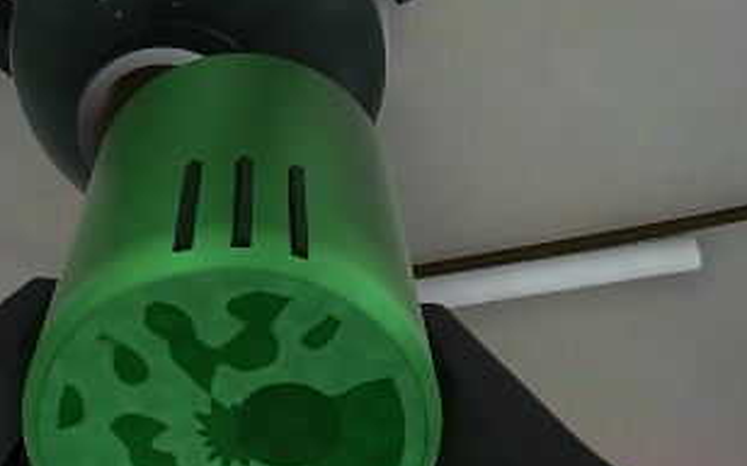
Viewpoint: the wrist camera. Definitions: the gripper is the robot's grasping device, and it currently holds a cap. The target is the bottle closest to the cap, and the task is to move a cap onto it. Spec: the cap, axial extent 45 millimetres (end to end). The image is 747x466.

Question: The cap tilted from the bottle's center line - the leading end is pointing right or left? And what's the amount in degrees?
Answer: 5° left
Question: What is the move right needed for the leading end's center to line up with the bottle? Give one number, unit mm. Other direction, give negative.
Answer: -11
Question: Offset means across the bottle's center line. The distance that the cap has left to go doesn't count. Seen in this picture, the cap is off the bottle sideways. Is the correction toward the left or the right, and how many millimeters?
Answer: Toward the left, 11 mm
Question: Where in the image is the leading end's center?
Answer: (242, 189)
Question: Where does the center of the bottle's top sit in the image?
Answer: (166, 137)
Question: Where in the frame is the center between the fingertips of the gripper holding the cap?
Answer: (235, 337)
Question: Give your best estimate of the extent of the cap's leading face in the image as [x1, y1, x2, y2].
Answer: [97, 51, 390, 313]
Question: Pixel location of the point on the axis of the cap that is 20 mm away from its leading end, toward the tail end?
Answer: (238, 277)
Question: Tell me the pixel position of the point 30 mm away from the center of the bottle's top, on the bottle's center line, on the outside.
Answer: (121, 252)
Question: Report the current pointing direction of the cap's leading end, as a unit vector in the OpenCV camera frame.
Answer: [0.02, -0.37, 0.93]
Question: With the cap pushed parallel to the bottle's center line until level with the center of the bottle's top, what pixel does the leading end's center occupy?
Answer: (252, 146)
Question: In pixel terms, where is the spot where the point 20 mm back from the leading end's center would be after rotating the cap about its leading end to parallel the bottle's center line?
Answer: (223, 275)
